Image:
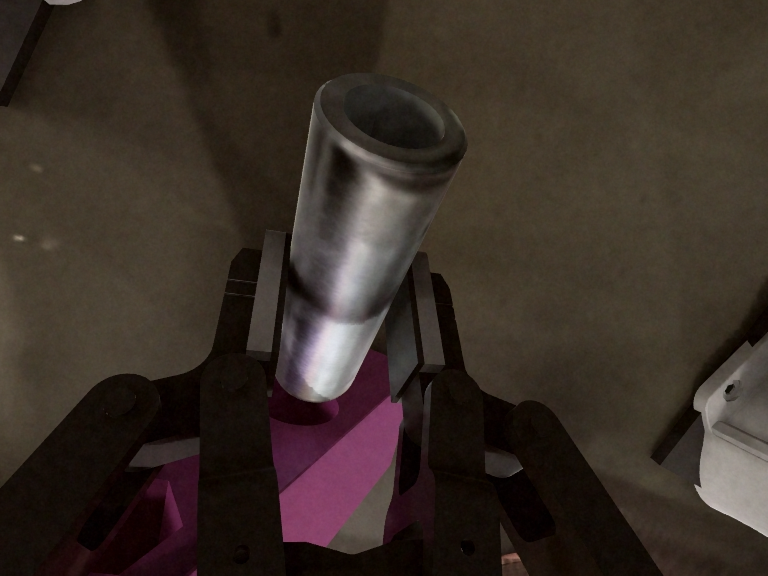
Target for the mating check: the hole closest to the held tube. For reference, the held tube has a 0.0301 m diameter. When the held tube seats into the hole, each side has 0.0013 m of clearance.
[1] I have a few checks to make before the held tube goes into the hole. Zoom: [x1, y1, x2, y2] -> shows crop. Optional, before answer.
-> [110, 80, 560, 530]
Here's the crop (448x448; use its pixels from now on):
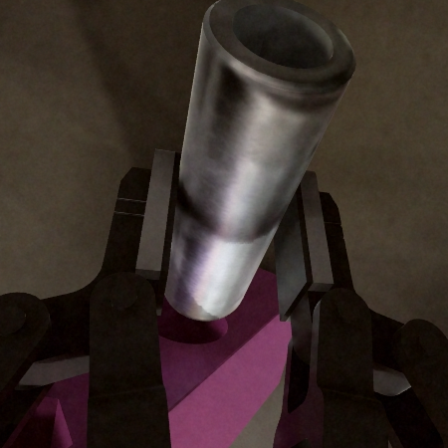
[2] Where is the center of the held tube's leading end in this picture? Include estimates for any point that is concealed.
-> (204, 282)
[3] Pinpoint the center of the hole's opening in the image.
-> (186, 319)
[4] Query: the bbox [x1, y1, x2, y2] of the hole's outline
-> [142, 298, 227, 344]
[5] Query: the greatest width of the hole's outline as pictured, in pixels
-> 86
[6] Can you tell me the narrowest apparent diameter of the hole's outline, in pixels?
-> 43
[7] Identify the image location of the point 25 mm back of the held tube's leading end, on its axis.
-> (215, 246)
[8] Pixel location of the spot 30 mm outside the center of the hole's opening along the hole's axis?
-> (202, 247)
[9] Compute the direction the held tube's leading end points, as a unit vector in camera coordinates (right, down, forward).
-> [-0.26, 0.59, 0.76]
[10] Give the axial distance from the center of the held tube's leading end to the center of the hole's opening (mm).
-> 19.5
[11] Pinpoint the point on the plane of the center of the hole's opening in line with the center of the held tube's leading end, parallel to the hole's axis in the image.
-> (193, 329)
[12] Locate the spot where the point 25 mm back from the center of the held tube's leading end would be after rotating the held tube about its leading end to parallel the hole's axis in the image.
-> (219, 218)
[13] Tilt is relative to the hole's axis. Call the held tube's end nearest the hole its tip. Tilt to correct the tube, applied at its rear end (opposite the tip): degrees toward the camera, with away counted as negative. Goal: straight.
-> -37°
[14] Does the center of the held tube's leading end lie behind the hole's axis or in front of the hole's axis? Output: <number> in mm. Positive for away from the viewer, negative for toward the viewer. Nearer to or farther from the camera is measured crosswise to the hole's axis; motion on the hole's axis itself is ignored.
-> -6.3
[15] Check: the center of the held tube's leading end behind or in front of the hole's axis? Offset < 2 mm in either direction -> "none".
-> in front
